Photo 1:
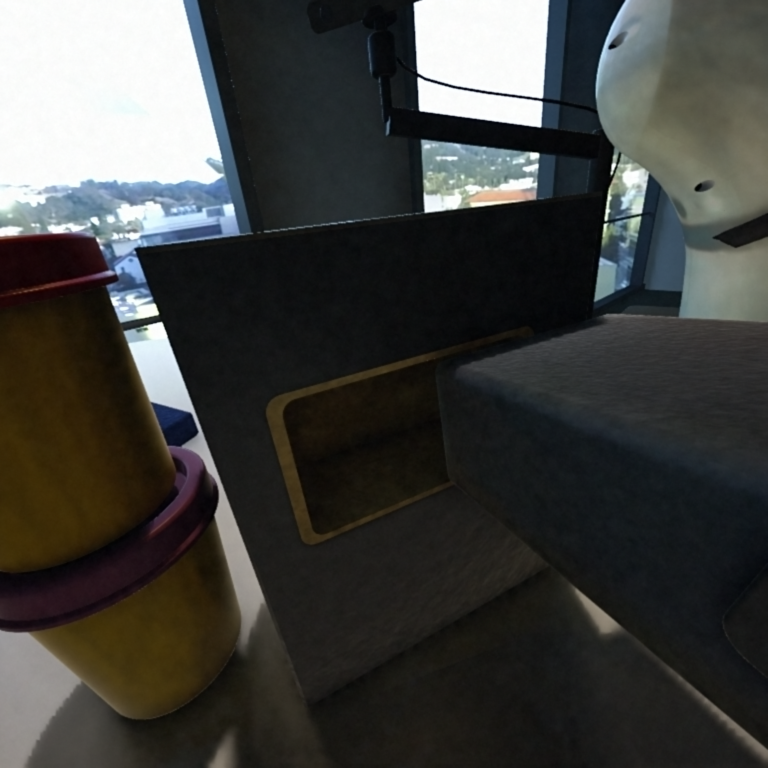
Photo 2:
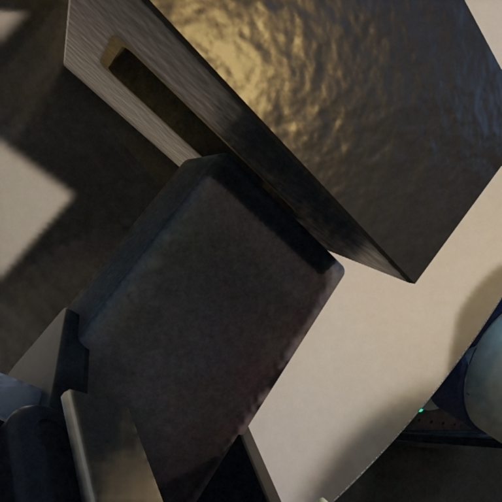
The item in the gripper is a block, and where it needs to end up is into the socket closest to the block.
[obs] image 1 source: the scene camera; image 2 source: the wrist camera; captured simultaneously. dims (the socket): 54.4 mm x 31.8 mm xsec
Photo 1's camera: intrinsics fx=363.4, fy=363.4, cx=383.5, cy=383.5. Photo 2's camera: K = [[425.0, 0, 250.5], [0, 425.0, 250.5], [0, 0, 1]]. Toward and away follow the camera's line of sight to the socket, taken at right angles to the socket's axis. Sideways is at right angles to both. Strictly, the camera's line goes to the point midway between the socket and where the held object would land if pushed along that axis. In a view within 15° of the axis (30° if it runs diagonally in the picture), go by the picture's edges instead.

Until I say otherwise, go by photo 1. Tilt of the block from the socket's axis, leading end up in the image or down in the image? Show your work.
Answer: Leading end at (529,392)
30 mm back along its center line: (671,439)
If it were straight, that would be at (669,458)
The difference has a component of 15.9 px up in the image
At about 6.37 px/mm, that's 15.9 / 6.37 = 2.5 mm
Its rear end leans asin(2.5 / 30) = 5° that way, so its leading end points down in the image
Answer: down

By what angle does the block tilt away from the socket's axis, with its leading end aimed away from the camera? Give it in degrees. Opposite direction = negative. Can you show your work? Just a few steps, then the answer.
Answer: Leading end at (529,392)
30 mm back along its center line: (671,439)
If it were straight, that would be at (669,458)
The difference has a component of 7.7 px toward the camera
At about 2.81 px/mm, that's 7.7 / 2.81 = 2.7 mm
Its rear end leans asin(2.7 / 30) = 5° that way, so its leading end points away from the camera
Answer: 5

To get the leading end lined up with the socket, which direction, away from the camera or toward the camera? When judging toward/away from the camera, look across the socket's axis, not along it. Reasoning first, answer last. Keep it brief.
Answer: Photo 1: leading end at (529,392), socket at (423,432)
Photo 2: leading end at (268,212), socket at (200,140)
Let g be the gap along the axis, d the offset away from photo 1's camera, and s the offset downward in photo 1
s ≈ -19.9 mm
In photo 1 it looks 12.3 mm out along the axis: 0.67 g + 0.73 d + 0.14 s = 12.3
In photo 2 it looks 2.9 mm out along the axis: 0.98 g + 0.17 d + 0.12 s = 2.9
Solving: g = 2.2 mm, d = 18.7 mm
Answer: toward
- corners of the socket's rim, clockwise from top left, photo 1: (279,402), (525,332), (519,451), (314,539)
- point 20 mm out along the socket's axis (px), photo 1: (485,486)
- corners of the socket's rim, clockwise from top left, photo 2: (123,44), (297,213), (247,199), (106,68)
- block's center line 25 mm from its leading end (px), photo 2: (217,284)
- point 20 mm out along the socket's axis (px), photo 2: (152,200)
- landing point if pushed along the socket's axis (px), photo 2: (273,206)
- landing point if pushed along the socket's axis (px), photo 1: (522,389)
